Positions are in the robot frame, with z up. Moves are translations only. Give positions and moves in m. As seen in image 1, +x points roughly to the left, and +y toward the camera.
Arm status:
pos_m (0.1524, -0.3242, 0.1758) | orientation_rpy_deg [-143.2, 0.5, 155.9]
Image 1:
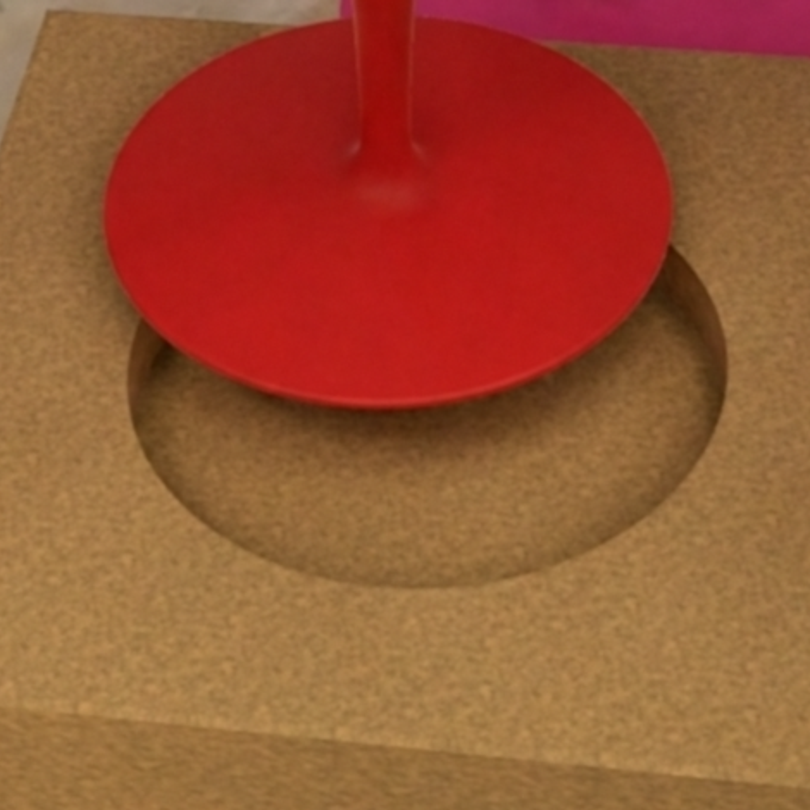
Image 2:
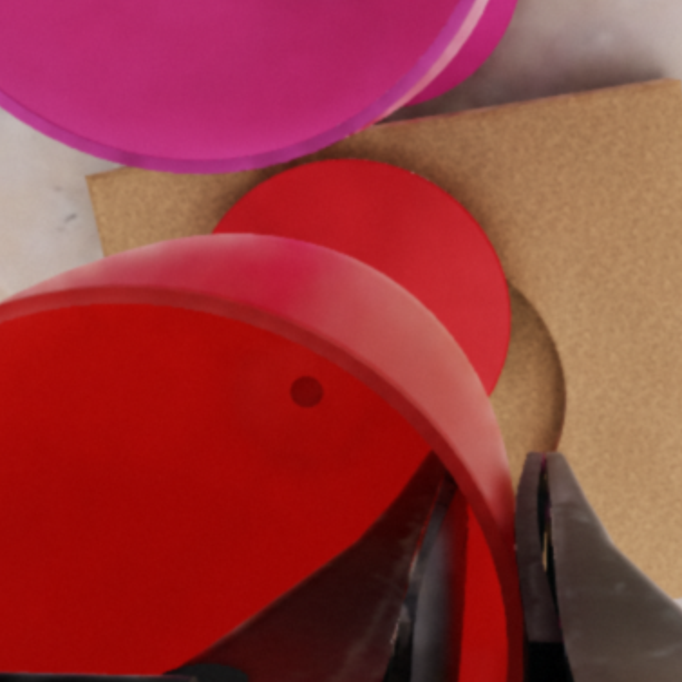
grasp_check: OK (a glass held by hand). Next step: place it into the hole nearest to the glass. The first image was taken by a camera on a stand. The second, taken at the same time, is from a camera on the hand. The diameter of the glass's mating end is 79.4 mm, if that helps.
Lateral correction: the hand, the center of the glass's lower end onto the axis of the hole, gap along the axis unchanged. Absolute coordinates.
(0.1495, -0.2981, 0.1758)
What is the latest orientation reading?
[-143.2, 0.5, 155.9]
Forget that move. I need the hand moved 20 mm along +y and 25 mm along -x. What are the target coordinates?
(0.1274, -0.3042, 0.1758)
